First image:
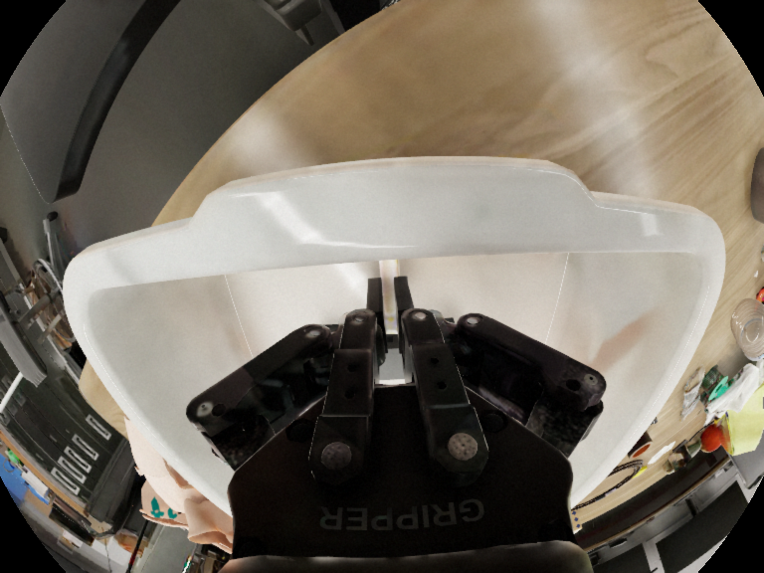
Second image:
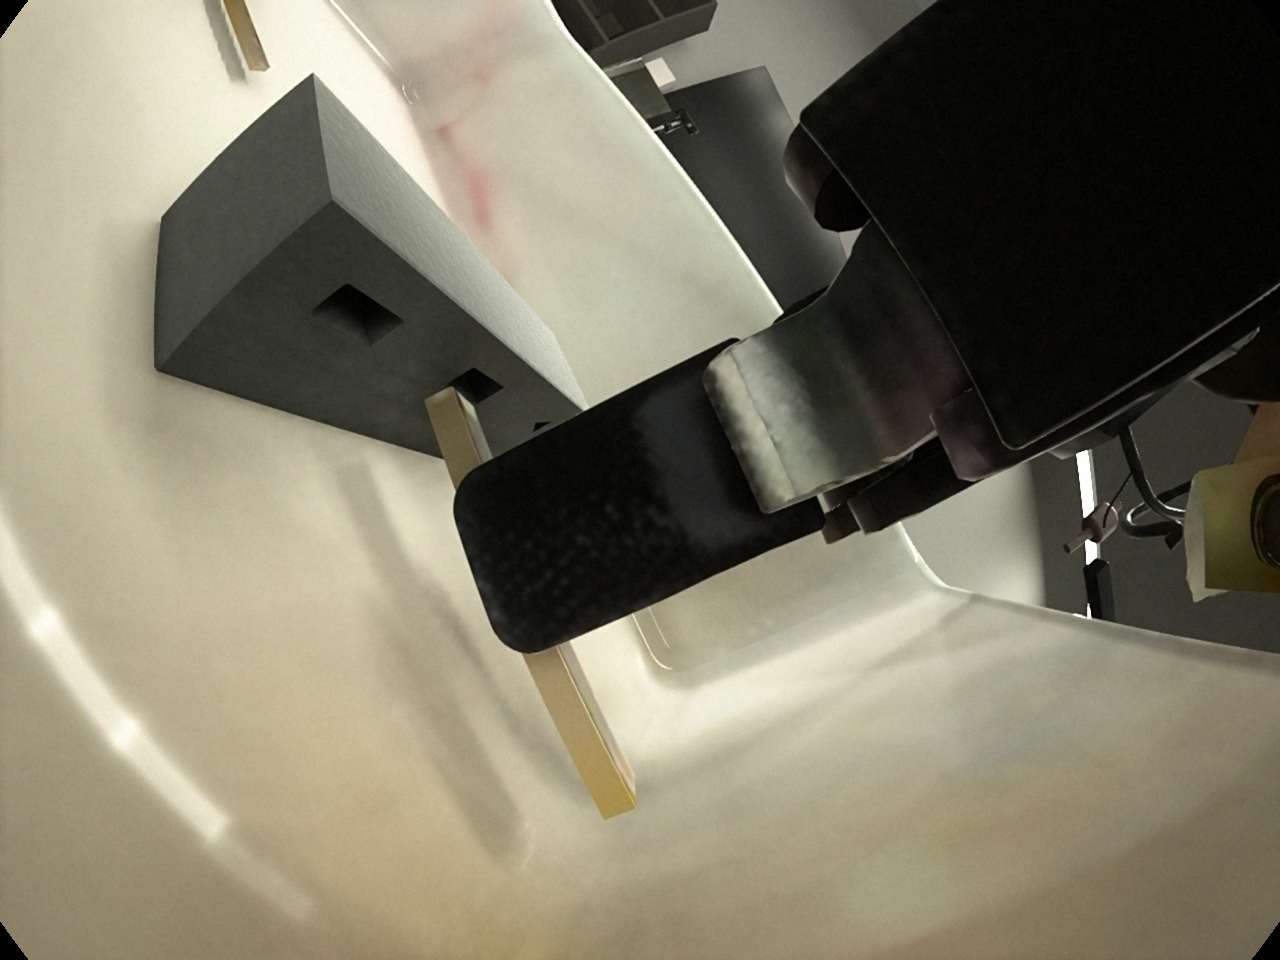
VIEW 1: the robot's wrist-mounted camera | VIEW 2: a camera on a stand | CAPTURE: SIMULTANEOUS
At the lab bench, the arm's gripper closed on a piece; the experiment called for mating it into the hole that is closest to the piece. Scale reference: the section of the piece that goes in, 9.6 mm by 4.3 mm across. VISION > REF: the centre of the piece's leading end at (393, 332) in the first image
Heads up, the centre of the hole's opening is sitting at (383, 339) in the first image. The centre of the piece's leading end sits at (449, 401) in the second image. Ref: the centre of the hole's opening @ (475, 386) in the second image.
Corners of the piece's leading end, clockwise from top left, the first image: (386, 329), (402, 330), (401, 335), (384, 334)
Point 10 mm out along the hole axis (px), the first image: (382, 325)
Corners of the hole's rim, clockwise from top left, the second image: (442, 386), (473, 366), (504, 387), (476, 404)
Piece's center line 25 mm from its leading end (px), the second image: (515, 571)
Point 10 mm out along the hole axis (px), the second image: (499, 445)
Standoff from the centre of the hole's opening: 3.0 mm
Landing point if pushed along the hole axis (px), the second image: (442, 383)
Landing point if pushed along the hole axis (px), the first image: (394, 336)
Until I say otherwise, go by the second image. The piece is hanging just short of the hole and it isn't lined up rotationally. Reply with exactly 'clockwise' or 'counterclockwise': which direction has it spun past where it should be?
clockwise
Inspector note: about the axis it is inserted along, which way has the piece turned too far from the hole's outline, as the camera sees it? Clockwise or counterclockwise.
clockwise
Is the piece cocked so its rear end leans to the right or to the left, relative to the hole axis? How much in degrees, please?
Left, 1 degree
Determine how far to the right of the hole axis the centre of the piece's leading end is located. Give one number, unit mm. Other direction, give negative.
-4.2
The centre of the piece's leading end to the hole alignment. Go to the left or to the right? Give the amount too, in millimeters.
Right, 4.2 mm
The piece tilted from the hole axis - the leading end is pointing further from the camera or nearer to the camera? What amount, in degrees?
Nearer, 1 degree
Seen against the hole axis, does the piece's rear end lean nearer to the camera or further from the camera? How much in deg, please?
Further, 1 degree
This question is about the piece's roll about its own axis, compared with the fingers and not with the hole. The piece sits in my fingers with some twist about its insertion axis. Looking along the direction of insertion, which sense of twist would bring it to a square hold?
Counterclockwise
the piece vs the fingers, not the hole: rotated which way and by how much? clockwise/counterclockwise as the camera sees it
clockwise, 12°
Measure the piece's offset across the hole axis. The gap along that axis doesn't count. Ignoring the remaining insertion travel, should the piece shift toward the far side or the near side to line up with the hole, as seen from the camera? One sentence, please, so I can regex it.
It should shift toward the far side.
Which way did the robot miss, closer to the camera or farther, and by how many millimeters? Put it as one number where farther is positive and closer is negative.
-4.9 mm
